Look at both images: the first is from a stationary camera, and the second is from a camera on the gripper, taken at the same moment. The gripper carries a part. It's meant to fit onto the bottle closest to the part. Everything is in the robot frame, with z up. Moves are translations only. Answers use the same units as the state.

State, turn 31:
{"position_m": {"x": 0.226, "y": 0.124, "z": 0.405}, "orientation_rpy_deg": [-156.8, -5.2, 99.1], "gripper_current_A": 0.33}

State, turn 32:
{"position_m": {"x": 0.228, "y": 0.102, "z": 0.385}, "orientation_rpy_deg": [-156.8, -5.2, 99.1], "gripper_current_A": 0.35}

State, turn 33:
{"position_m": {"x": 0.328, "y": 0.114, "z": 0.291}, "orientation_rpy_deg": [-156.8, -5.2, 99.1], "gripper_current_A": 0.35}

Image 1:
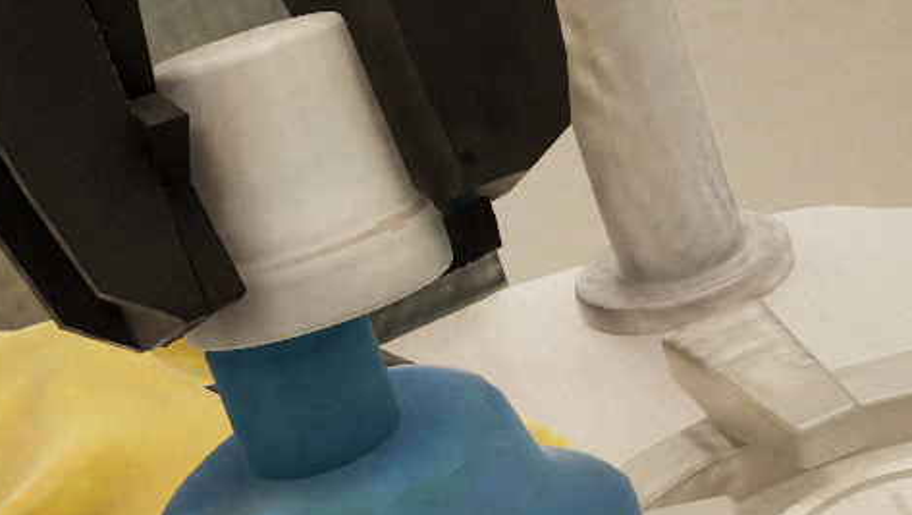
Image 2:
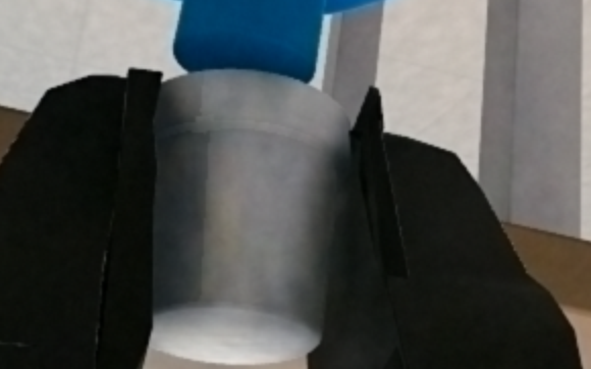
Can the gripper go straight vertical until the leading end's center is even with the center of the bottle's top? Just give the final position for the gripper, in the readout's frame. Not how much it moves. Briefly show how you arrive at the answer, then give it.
Now at {"x": 0.328, "y": 0.114, "z": 0.291}
Move by {"x": 0.000, "y": 0.000, "z": -0.004}
x: 0.328 + 0.000 = 0.328
y: 0.114 + 0.000 = 0.114
z: 0.291 - 0.004 = 0.287
=> {"x": 0.328, "y": 0.114, "z": 0.287}
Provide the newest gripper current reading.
0.35 A
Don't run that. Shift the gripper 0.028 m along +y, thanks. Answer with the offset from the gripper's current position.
{"x": 0.000, "y": 0.028, "z": 0.000}
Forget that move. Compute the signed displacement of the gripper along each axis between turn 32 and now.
{"x": 0.100, "y": 0.012, "z": -0.094}
